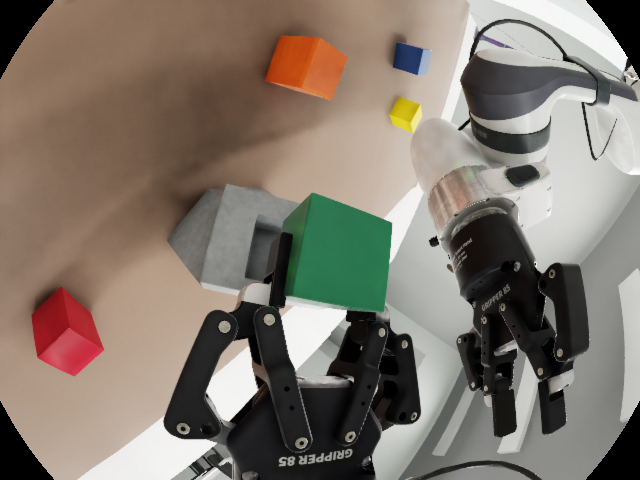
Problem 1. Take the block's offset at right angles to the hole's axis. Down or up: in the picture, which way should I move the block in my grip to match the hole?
up

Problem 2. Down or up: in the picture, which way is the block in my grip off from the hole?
down

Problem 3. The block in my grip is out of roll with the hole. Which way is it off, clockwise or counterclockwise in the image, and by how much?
Clockwise, by 2°.

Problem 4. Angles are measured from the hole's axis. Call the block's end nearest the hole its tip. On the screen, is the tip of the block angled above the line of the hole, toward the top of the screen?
Yes

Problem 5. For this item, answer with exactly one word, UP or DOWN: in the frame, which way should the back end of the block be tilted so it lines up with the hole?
UP

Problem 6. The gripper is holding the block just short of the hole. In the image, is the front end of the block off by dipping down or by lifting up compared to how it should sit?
up

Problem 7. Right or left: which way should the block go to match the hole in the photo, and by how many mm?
Left, 11.3 mm

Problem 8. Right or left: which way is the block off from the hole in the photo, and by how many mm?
Right, 11.3 mm

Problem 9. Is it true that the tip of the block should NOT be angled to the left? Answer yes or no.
yes
